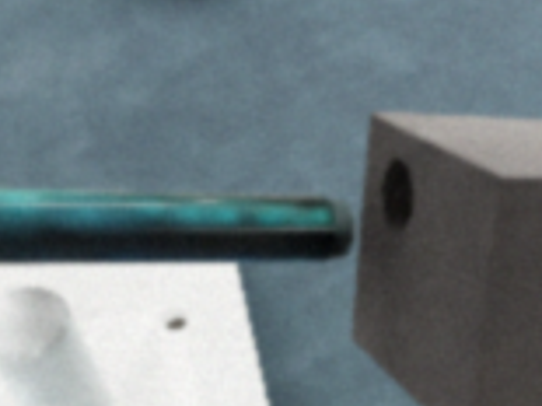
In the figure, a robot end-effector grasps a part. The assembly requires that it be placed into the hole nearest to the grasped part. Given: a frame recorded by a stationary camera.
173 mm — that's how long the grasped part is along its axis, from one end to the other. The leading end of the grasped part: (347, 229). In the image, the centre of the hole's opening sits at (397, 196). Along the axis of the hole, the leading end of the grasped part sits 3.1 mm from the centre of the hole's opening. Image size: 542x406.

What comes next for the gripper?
Move the part 3.5 mm up in the image and 6.8 mm closer to the camera. Then slide it straight in.

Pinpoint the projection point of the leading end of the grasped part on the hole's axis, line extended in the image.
(370, 196)

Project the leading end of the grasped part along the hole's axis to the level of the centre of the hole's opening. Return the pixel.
(372, 228)

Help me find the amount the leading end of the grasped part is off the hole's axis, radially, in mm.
7.7 mm
